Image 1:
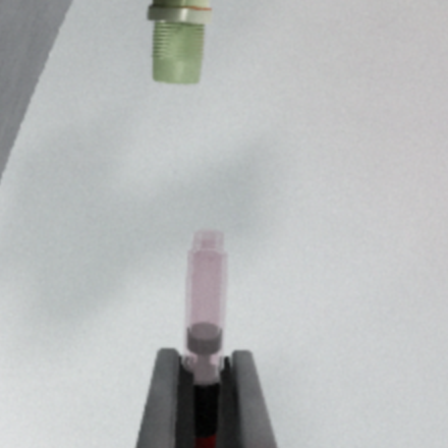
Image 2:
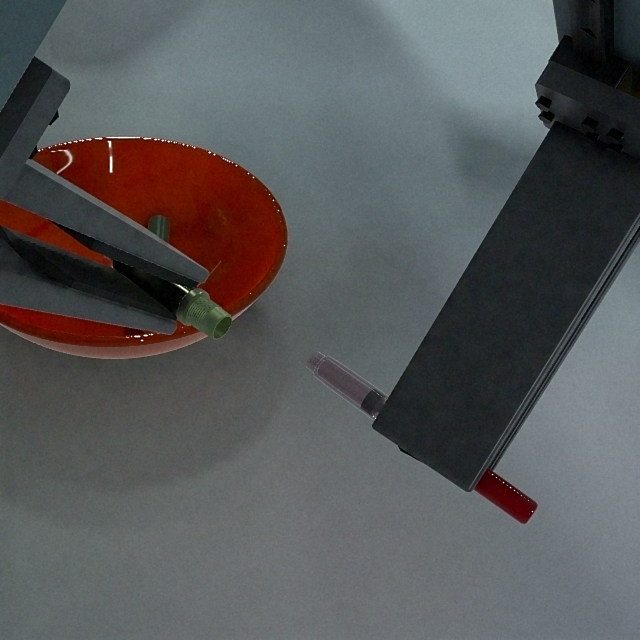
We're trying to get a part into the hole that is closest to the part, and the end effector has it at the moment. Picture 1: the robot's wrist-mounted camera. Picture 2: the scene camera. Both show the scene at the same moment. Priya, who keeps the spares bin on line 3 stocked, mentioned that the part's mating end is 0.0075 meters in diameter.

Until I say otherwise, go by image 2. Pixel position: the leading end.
[312, 359]
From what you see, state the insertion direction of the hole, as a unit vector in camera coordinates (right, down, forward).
[-0.77, -0.51, 0.38]
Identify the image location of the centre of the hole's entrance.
[222, 327]
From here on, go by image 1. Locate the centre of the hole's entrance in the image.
[176, 81]
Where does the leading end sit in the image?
[208, 234]
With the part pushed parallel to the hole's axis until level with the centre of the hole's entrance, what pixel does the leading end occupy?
[217, 88]
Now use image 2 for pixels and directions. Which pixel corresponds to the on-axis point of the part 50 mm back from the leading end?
[461, 465]
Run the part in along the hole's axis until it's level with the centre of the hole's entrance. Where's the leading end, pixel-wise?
[245, 313]
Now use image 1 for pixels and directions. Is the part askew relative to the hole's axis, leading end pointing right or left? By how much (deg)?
Left, 1 deg
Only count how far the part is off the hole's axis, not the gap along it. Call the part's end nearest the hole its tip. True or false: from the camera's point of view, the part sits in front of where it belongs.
True
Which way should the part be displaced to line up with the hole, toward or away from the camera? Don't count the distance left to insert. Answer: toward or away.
away
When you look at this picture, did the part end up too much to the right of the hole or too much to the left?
right
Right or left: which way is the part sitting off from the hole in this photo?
right
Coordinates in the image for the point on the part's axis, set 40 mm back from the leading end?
[201, 413]
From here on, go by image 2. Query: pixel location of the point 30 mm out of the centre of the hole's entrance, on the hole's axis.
[303, 385]
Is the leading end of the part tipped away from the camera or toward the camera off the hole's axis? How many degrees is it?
Toward, 1 deg
